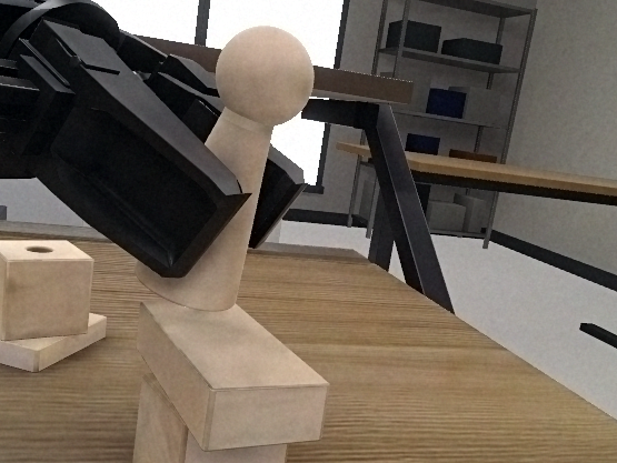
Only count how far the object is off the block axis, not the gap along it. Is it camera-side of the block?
Yes.
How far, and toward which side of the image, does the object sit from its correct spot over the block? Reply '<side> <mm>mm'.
left 10.8mm
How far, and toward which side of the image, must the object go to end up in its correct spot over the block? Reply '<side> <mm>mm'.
right 10.8mm
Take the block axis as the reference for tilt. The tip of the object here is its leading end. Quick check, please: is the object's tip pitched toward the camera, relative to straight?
No
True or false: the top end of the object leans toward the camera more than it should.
True
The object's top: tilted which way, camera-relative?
Toward the camera.
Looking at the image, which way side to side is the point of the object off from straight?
Left
